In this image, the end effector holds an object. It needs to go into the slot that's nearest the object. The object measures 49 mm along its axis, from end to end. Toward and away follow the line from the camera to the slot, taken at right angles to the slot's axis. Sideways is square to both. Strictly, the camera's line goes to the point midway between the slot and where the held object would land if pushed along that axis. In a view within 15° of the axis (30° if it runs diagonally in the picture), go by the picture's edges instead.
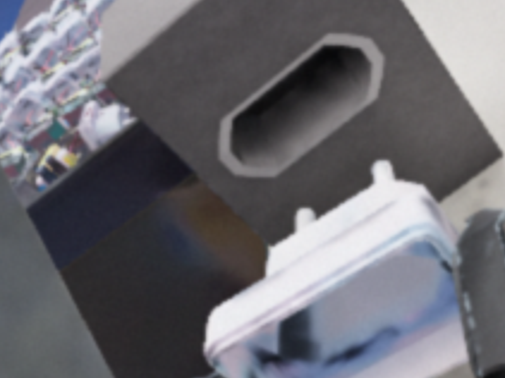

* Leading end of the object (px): (342, 188)
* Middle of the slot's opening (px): (300, 108)
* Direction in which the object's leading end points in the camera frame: [-0.05, -0.61, 0.79]
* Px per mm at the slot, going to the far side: 4.1
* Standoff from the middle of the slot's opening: 23.7 mm
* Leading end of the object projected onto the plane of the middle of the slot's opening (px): (318, 138)
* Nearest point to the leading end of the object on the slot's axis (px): (322, 157)
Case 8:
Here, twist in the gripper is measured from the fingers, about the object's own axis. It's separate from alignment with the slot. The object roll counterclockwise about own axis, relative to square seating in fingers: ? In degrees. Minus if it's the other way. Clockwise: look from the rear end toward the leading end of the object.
1
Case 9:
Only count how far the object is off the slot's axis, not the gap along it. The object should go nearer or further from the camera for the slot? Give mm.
Nearer, 8.6 mm.
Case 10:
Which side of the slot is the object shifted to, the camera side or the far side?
The far side, 8.6 mm.
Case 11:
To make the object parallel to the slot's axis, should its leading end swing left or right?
Left
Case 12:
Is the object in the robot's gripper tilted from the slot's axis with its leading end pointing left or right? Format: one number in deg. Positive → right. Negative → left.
10
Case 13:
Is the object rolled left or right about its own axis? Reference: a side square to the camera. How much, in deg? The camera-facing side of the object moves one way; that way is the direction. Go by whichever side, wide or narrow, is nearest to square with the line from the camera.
Left, 30°
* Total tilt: 10°
